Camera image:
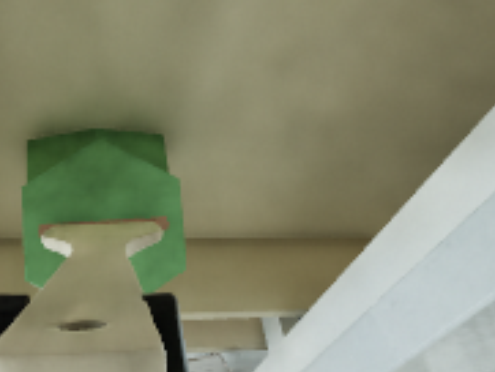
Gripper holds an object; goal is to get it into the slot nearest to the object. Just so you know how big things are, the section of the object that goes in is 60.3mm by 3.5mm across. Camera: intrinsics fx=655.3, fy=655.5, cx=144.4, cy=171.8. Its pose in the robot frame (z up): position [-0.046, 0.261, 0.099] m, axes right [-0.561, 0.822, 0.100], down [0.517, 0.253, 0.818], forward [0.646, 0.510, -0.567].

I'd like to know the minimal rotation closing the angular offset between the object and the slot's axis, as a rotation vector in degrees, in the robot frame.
[5, -11, -3]
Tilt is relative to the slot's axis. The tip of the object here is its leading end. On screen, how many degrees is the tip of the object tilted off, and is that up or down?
12°, up
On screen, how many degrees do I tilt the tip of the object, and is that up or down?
12°, down
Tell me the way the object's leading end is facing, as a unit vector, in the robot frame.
[0.68, 0.47, -0.56]
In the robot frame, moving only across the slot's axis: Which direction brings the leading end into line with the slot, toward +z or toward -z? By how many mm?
0 mm
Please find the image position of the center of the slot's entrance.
[104, 227]
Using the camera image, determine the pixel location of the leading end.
[104, 225]
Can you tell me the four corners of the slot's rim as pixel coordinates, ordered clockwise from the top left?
[49, 224], [157, 218], [158, 229], [50, 236]
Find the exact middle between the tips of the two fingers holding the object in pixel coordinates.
[86, 312]
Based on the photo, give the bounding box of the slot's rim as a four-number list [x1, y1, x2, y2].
[49, 218, 158, 236]
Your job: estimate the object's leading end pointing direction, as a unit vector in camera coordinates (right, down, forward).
[-0.05, 0.01, 1.00]
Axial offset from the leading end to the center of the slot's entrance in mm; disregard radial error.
Can't tell exactly from nearly end-on: about 0 to 30 mm. A side view would settle it.
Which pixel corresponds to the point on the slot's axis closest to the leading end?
[104, 226]
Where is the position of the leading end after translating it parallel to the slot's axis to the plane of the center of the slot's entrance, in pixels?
[103, 226]
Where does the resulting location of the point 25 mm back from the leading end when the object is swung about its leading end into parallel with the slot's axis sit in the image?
[105, 219]
